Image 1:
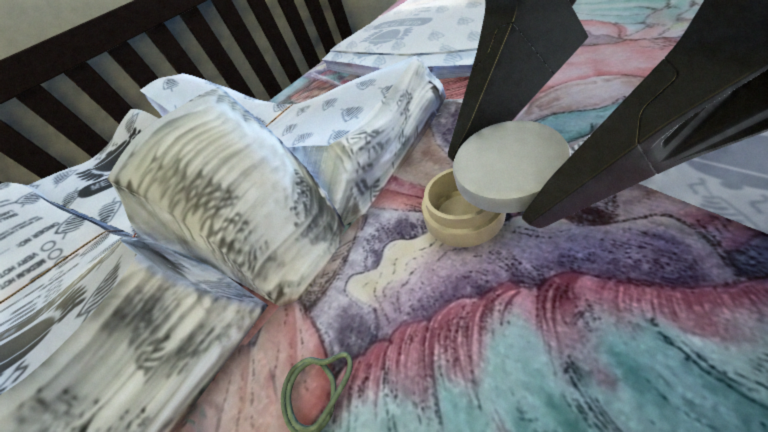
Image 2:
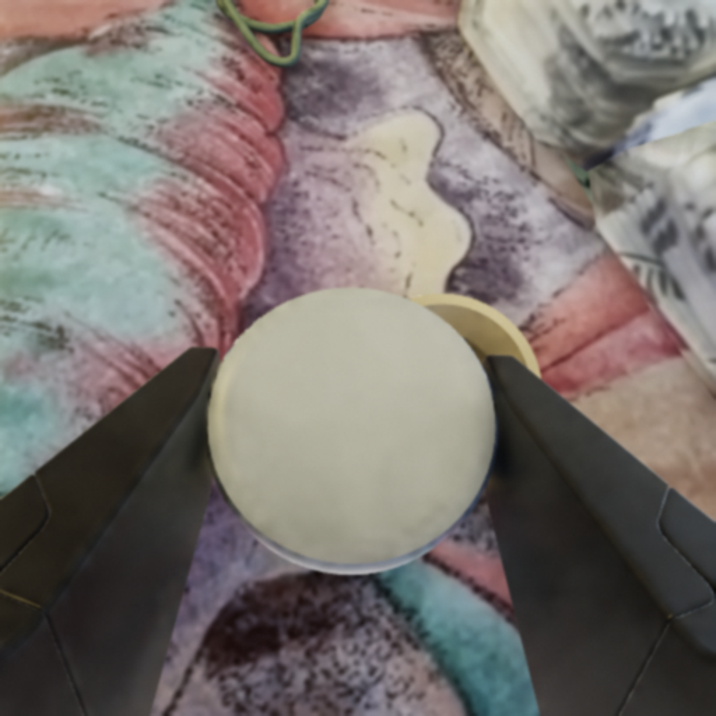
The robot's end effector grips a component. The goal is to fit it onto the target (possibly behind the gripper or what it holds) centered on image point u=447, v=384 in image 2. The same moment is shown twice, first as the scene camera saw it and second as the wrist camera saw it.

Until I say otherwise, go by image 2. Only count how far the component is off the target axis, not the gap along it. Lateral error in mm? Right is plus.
-17.7 mm
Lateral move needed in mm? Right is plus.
17.7 mm
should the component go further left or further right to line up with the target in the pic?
further right
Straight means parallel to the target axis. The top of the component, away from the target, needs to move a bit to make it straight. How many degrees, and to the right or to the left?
1.9° to the right
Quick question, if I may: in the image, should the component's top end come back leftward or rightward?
It should come back 1.9° rightward.
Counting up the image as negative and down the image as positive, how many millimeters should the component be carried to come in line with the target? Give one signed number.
-11.0 mm
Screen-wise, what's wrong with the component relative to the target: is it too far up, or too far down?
It's too far down on the screen.
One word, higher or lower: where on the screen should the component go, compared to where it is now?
higher
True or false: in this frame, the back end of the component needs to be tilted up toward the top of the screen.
False
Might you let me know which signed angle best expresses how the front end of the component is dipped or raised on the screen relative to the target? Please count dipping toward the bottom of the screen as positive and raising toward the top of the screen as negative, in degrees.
+6.9°
